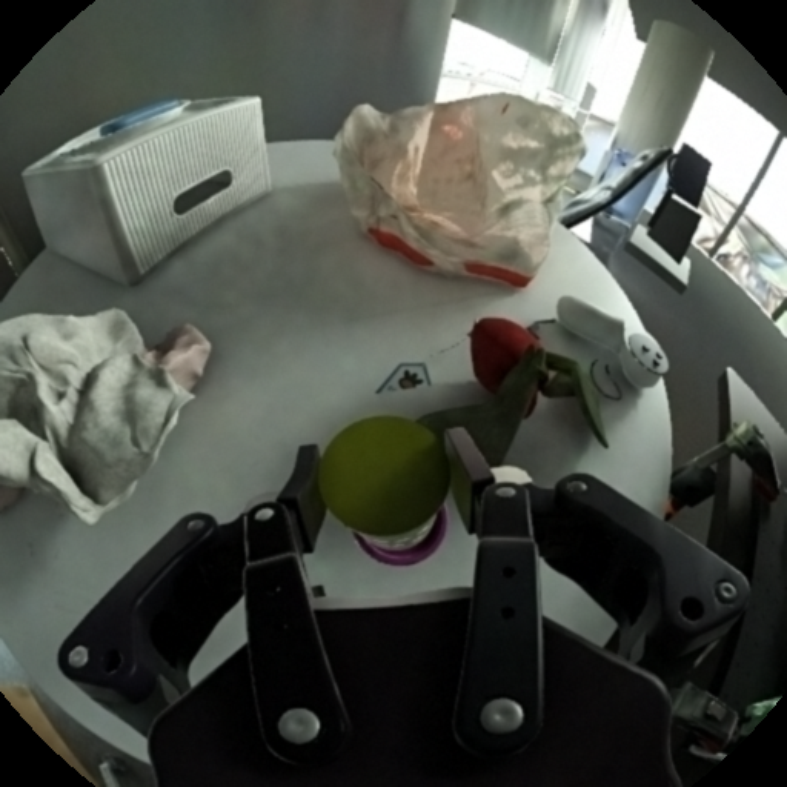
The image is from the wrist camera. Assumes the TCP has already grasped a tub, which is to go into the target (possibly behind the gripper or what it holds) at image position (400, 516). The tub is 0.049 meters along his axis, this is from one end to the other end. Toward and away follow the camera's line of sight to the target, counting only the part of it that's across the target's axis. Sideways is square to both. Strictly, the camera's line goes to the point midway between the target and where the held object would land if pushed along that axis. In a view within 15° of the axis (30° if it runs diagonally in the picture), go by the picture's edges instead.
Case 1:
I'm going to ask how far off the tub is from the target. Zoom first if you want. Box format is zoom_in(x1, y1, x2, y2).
zoom_in(290, 400, 480, 590)
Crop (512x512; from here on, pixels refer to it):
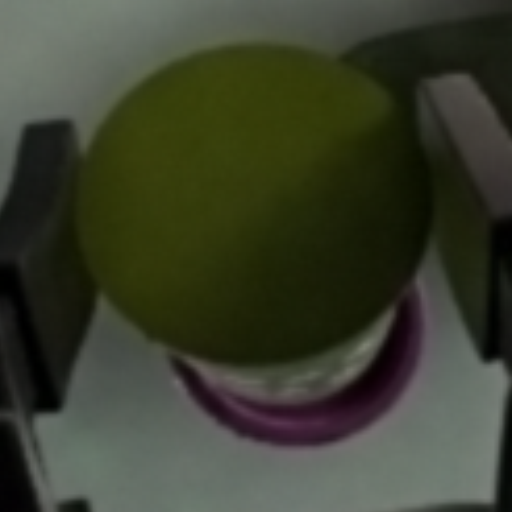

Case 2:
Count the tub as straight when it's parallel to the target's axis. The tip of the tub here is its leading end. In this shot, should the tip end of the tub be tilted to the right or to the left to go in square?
It should be tilted to the left.

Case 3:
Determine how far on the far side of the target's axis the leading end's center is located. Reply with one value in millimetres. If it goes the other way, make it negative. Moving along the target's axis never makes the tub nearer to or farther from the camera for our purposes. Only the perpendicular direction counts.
-2.1

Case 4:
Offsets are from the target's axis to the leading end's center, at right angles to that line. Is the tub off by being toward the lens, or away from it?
Toward the lens, 2.1 mm.

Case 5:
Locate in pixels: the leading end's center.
[283, 305]

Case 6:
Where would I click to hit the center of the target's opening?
[296, 313]

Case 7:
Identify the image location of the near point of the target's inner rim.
[232, 407]

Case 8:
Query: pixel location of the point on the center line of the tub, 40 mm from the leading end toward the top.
[271, 217]

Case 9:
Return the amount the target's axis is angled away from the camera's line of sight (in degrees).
15°

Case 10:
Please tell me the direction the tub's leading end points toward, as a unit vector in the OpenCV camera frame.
[0.04, 0.62, 0.79]

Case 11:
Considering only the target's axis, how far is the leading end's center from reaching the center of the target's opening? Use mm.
Can't tell exactly from this far: about 0 to 14 mm. A closer look would help.

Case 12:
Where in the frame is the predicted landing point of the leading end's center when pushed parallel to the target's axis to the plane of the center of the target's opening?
[277, 313]

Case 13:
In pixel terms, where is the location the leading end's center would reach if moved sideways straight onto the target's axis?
[302, 304]
